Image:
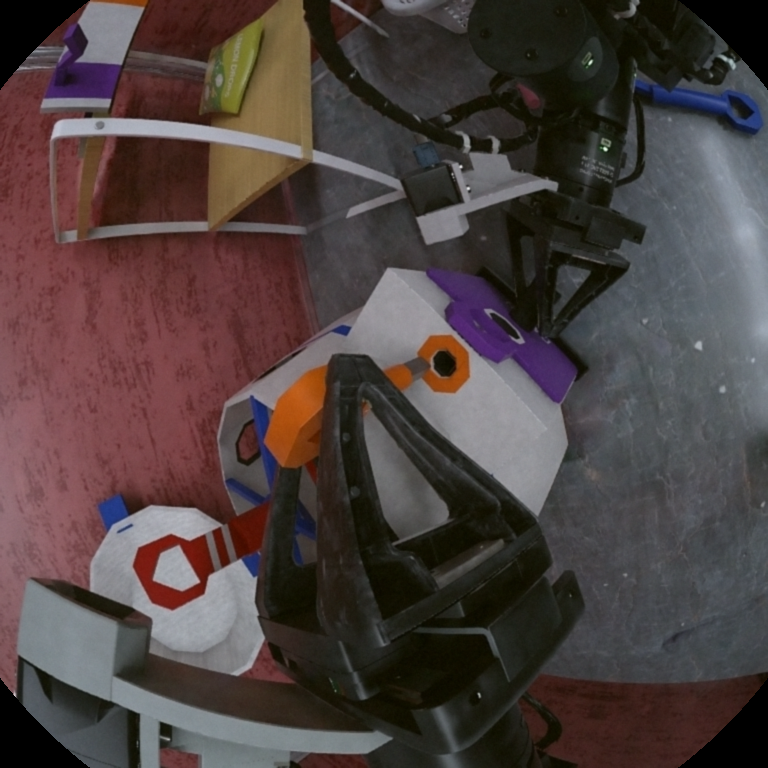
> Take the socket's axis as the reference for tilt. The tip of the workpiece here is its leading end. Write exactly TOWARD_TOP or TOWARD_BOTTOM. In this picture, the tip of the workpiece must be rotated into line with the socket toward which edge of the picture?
TOWARD_BOTTOM
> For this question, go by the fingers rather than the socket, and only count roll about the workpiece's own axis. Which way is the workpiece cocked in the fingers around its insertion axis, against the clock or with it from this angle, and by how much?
Against the clock, 11°
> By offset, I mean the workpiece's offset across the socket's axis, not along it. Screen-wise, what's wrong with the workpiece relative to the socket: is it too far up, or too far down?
It's too far up on the screen.
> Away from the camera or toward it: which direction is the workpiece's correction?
Toward the camera.
